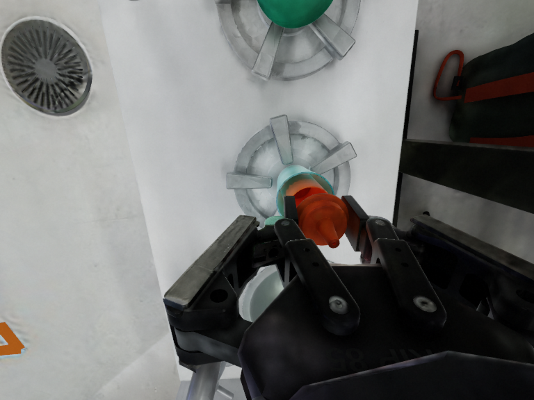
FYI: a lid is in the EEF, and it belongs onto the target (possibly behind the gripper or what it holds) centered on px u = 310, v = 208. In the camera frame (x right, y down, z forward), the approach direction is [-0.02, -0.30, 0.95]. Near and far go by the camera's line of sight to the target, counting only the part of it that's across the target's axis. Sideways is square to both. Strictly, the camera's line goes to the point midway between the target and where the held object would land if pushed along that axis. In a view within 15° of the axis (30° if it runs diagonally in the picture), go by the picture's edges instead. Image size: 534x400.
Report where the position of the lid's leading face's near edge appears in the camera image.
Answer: (307, 196)
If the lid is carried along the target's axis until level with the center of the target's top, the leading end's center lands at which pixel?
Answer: (312, 205)
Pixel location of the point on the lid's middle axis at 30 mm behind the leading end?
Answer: (334, 243)
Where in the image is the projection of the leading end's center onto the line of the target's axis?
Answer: (318, 222)
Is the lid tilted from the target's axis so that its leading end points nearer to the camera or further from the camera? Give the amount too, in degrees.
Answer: Nearer, 5°
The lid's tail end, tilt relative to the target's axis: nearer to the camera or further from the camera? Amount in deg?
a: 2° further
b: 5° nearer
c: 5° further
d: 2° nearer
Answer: c
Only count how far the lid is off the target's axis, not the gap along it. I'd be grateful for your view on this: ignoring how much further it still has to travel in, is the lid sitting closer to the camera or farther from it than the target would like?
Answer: closer
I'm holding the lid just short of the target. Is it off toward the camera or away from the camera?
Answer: It's off toward the camera.
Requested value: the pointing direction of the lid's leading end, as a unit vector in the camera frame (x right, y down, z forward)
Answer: [-0.04, -0.38, 0.93]
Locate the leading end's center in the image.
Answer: (320, 218)
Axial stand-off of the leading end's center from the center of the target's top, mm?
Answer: 27.2 mm
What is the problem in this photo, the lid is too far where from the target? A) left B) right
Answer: B
